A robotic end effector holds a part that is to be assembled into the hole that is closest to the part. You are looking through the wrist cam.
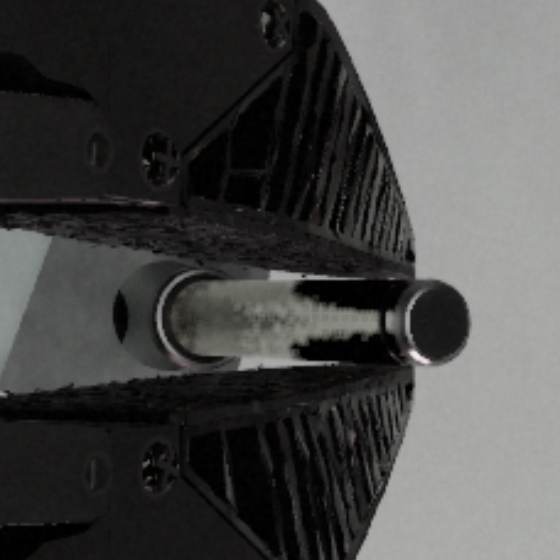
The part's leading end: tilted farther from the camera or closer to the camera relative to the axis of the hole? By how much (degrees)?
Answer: 1° closer
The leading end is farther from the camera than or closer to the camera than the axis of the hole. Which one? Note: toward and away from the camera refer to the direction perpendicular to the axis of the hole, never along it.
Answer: Farther
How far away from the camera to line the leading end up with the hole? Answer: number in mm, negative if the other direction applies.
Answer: -3.7
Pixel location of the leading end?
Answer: [198, 318]
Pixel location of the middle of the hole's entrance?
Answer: [169, 316]
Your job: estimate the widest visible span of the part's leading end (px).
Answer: 104
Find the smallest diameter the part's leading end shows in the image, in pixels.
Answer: 100
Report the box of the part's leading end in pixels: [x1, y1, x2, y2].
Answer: [146, 266, 246, 369]
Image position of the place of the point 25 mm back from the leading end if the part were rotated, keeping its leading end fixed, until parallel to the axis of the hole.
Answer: [289, 317]
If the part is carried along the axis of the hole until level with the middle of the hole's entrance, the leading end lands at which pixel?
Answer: [194, 318]
